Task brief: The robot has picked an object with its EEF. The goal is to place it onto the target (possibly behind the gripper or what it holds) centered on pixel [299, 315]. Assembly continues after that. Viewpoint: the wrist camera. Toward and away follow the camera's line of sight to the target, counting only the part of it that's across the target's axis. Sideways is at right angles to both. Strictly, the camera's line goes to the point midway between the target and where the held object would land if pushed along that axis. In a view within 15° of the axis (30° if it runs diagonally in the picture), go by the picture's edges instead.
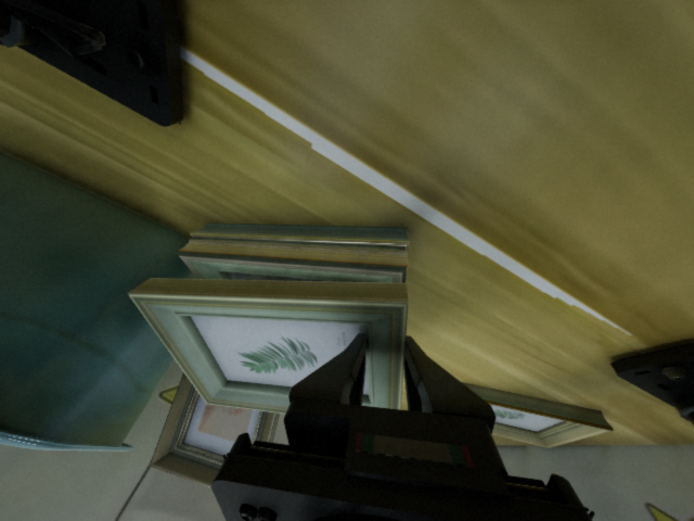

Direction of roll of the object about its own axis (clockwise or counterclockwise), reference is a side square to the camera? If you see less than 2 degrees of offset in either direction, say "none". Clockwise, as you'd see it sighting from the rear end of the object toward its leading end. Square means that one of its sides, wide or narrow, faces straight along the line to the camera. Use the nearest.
Counterclockwise
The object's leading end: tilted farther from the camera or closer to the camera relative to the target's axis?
Farther
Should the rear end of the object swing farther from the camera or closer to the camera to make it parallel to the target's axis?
Farther
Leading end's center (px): [287, 348]
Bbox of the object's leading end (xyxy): [150, 277, 406, 405]
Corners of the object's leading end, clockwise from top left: [150, 277], [406, 282], [398, 405], [218, 385]
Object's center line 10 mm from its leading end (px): [282, 358]
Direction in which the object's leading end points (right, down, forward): [0.15, -0.51, 0.85]
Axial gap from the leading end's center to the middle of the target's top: 33 mm
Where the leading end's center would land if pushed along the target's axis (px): [300, 315]
